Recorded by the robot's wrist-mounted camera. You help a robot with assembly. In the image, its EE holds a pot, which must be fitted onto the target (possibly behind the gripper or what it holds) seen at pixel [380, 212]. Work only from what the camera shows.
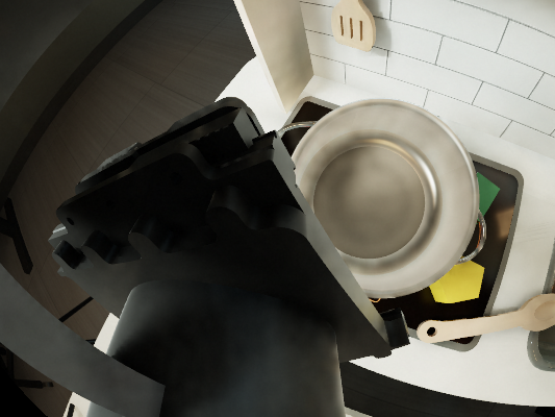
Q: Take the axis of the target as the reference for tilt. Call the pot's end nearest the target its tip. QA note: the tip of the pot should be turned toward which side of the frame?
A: Right

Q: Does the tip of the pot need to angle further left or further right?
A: Further right

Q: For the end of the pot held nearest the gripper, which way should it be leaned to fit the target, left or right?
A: left

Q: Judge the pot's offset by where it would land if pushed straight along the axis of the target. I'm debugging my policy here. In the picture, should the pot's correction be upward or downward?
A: Upward

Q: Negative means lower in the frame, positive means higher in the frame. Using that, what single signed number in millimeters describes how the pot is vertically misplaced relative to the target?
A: -5 mm

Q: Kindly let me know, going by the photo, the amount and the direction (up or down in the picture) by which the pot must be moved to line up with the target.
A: Up, 5 mm

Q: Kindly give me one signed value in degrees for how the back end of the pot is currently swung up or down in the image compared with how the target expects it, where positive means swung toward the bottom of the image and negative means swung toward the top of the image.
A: +13°

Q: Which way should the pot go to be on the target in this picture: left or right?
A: right

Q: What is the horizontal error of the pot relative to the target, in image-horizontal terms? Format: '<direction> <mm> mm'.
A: left 11 mm
